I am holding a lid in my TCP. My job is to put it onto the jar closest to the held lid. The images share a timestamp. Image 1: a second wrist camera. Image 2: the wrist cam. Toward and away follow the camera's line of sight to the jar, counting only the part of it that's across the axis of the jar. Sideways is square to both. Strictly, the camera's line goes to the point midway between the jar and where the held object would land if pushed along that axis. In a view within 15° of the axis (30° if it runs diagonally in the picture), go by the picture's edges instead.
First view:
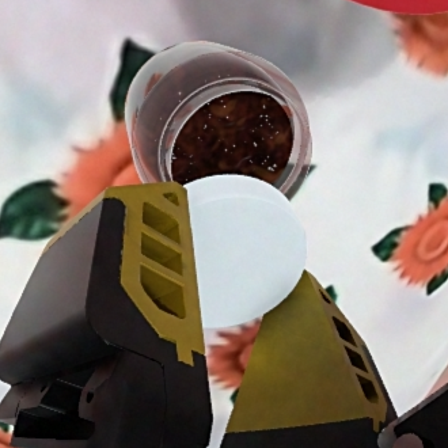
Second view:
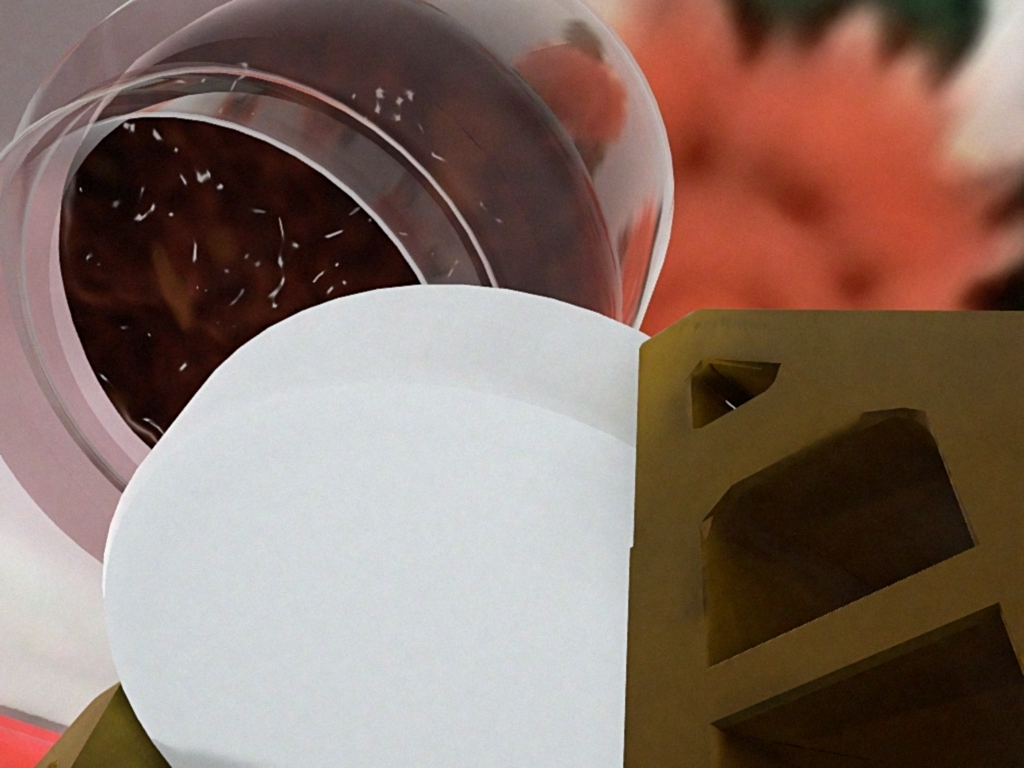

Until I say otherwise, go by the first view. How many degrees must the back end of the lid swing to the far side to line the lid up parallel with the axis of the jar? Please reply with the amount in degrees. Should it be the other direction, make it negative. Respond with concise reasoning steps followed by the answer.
Leading end at (220, 248)
10 mm back along its center line: (226, 267)
If it were straight, that would be at (228, 264)
The difference has a component of 0.7 px to the far side
At about 2.42 px/mm, that's 0.7 / 2.42 = 0.3 mm
Its back end leans asin(0.3 / 10) = 2° that way, so its leading end points to the near side
Answer: -2
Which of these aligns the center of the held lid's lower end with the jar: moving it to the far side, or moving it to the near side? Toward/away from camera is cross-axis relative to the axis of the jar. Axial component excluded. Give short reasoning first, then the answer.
The first view: leading end at (220, 248), jar at (242, 161)
The second view: leading end at (482, 597), jar at (200, 389)
Let g be the gap along the axis, d the offset away from the first view's camera, and s the offset to the right in the first view
s ≈ -22.2 mm
In the first view it looks 17.1 mm out along the axis: 0.48 g + 0.87 d + 0.14 s = 17.1
In the second view it looks -5.7 mm out along the axis: 0.64 g - 0.73 d - 0.25 s = -5.7
Solving: g = 5.5 mm, d = 20.2 mm
Answer: near side
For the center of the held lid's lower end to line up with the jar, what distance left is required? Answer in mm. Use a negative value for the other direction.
-22.2
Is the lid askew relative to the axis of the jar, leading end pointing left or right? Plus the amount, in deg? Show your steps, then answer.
Leading end at (220, 248)
10 mm back along its center line: (226, 267)
If it were straight, that would be at (228, 264)
The difference has a component of 3.2 px left
At about 3.08 px/mm, that's 3.2 / 3.08 = 1.0 mm
Its back end leans asin(1.0 / 10) = 6° that way, so its leading end points right
Answer: 6 deg right
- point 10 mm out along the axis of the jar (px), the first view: (252, 173)
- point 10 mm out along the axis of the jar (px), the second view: (137, 441)
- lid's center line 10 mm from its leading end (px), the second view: (453, 685)
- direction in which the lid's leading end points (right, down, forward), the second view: [0.19, -0.50, 0.85]
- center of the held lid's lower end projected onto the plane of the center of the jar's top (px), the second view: (500, 561)
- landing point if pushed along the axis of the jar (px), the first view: (215, 240)
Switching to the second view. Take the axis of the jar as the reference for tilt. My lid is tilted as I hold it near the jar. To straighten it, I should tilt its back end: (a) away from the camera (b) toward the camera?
b
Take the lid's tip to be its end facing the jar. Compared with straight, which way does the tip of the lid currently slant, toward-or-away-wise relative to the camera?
Toward the camera
